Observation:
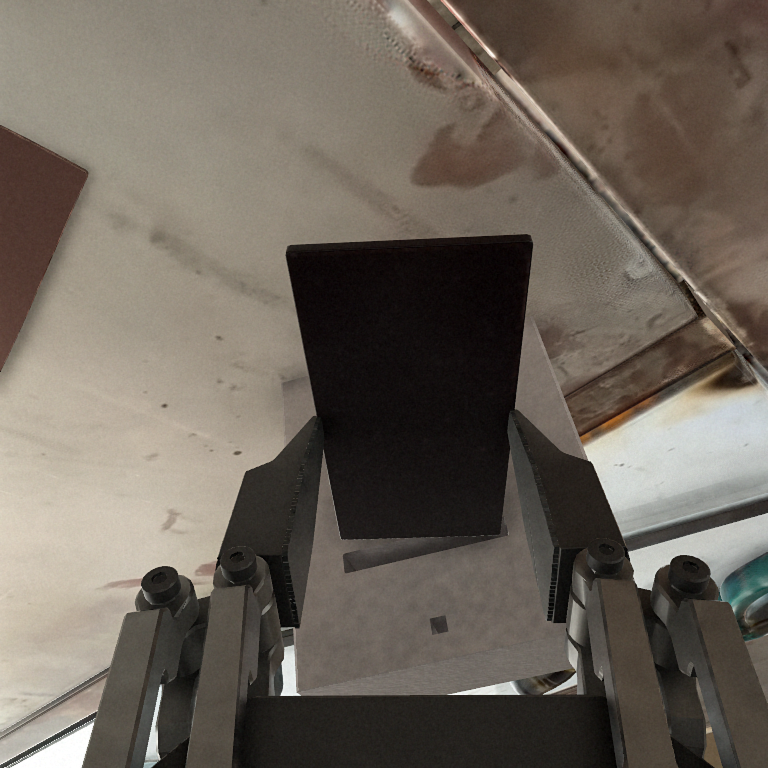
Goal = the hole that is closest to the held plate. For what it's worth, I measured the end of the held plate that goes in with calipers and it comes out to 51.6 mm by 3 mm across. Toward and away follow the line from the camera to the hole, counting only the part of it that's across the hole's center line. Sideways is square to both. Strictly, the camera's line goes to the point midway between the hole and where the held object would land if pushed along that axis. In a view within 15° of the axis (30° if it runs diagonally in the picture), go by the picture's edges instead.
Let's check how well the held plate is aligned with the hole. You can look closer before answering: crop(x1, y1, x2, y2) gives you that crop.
crop(230, 220, 690, 680)
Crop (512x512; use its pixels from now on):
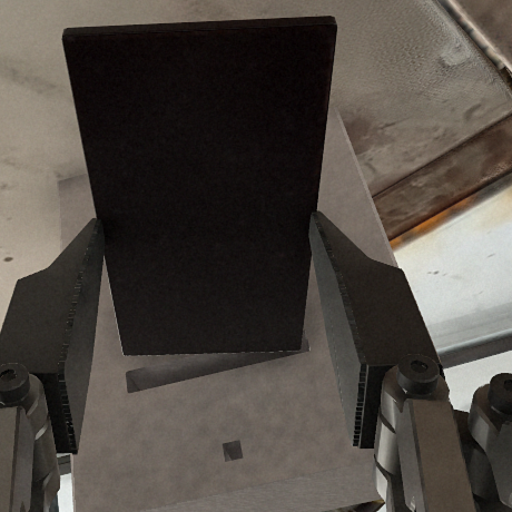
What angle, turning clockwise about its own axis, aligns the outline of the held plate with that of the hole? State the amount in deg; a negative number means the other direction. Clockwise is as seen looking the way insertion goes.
-7
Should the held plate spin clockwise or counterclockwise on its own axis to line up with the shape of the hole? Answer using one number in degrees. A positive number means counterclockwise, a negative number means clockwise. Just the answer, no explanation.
+7
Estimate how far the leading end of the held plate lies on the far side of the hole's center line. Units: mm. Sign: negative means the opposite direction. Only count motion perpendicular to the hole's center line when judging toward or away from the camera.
+0.4
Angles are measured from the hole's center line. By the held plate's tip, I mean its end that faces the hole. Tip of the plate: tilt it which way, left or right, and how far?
13° to the right
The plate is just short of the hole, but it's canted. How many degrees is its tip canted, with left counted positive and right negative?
+13°
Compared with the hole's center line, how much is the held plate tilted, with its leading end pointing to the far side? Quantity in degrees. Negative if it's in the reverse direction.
-4
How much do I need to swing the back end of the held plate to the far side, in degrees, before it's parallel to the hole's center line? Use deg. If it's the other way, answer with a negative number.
-4
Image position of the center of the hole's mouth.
x=215, y=361
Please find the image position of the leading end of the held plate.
x=211, y=349
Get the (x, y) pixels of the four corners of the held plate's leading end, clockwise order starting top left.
x=123, y=348, x=299, y=342, x=301, y=351, x=122, y=356
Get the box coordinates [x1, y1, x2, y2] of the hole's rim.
[125, 329, 310, 393]
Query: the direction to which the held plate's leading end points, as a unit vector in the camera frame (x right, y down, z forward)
[0.06, 0.71, 0.70]
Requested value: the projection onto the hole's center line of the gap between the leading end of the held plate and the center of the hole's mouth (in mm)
7.3 mm
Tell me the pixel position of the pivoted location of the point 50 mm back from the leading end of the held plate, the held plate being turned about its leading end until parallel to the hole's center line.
x=169, y=262
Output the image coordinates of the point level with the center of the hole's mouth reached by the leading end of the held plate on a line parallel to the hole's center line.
x=216, y=359
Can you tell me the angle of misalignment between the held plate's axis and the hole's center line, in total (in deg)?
13°
